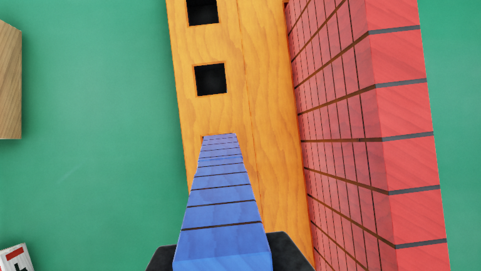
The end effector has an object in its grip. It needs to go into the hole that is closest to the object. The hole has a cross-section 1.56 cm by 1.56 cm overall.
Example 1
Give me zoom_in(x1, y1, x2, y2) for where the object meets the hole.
zoom_in(190, 100, 290, 200)
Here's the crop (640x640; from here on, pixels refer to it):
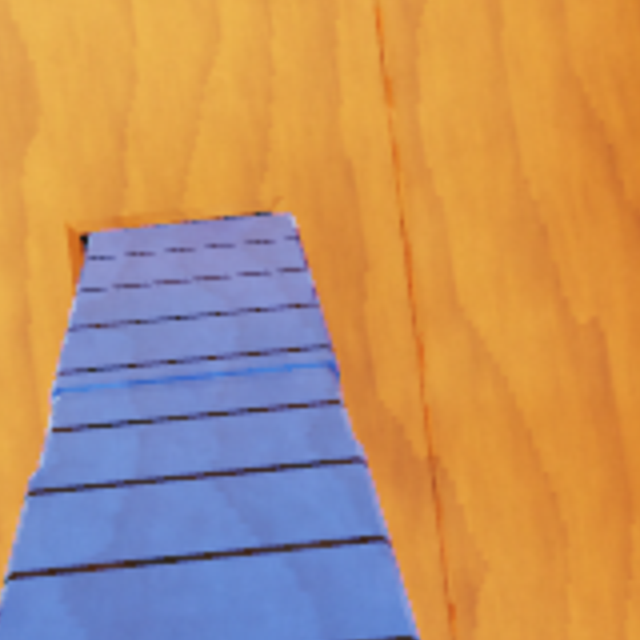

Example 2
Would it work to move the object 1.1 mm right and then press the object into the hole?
No. That move goes the wrong way. Tilt the object's back end 8 deg up in the image, pivoting on its leading end. Move the object 1.1 mm left. Then push it straight in.
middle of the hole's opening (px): [188, 318]
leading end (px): [201, 322]
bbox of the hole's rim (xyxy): [73, 204, 302, 433]
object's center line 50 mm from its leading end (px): [206, 472]
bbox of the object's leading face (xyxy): [88, 211, 312, 433]
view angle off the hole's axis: 1 deg

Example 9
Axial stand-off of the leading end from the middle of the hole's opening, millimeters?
Can't tell exactly from nearly end-on: probably 28 to 53 mm. A side view would help.
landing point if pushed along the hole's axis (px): [202, 316]
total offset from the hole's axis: 1.1 mm
